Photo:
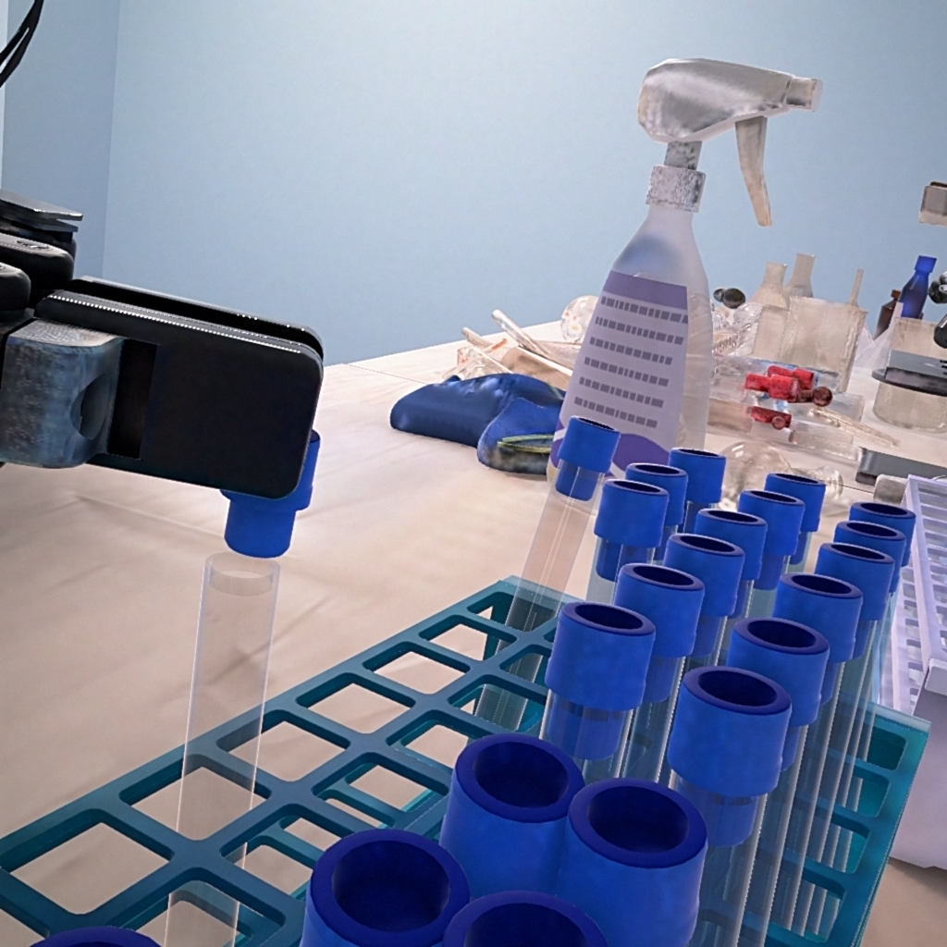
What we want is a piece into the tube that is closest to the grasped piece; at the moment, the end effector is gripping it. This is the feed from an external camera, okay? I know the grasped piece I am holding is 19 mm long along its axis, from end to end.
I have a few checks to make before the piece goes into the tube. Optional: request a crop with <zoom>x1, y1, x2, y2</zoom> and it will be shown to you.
<zoom>180, 480, 340, 640</zoom>
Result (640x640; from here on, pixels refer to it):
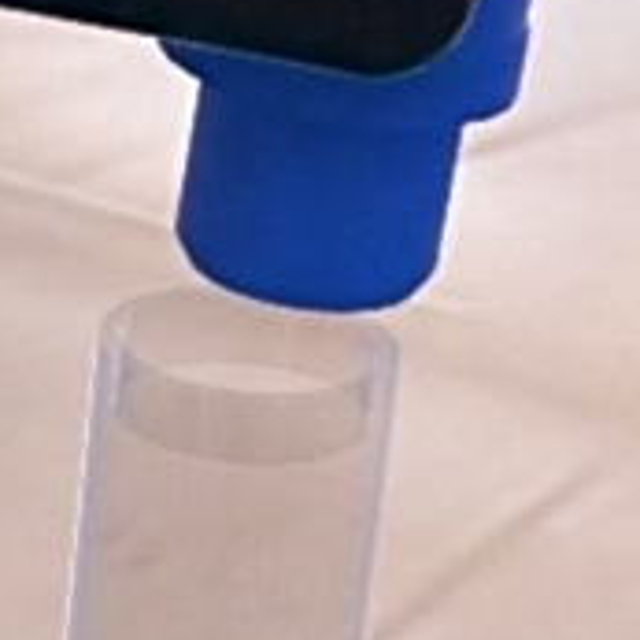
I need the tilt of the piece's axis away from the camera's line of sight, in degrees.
69 degrees
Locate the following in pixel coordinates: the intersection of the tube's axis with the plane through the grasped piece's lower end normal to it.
(262, 232)
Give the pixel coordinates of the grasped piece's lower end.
(302, 267)
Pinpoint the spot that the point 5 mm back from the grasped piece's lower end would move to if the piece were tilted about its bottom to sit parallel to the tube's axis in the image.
(316, 144)
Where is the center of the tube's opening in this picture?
(250, 343)
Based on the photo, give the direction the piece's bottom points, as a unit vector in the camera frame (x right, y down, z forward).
[-0.22, 0.94, 0.26]
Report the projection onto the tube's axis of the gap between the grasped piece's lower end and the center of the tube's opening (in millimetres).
4.6 mm
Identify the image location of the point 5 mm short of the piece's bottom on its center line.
(324, 145)
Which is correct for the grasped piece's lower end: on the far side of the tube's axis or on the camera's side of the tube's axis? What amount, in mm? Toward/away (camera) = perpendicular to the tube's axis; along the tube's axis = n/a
camera's side, 3.4 mm
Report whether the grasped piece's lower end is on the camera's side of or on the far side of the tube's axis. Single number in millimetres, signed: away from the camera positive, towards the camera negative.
-3.4
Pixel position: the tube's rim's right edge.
(380, 354)
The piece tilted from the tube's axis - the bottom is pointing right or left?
left
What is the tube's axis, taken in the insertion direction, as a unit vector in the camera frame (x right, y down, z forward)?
[-0.16, 0.95, 0.27]
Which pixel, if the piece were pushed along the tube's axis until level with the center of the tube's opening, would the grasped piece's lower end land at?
(290, 379)
